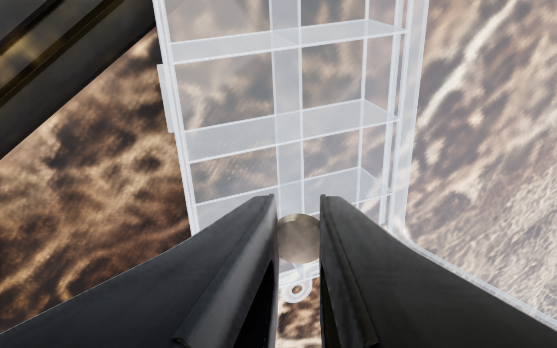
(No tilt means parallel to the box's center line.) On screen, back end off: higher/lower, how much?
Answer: Lower, 4°
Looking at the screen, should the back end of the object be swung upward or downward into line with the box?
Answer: upward
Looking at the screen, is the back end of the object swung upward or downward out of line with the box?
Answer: downward
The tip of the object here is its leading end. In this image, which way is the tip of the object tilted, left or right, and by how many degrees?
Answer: Right, 26 degrees
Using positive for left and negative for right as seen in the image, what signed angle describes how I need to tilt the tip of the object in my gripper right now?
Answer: 26°
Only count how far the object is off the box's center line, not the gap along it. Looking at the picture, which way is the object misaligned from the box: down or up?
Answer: Down
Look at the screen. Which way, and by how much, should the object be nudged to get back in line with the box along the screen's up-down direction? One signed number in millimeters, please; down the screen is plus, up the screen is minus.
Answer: -20.7 mm
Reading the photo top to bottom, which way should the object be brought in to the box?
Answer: Toward the top
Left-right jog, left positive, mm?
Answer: 3.6 mm
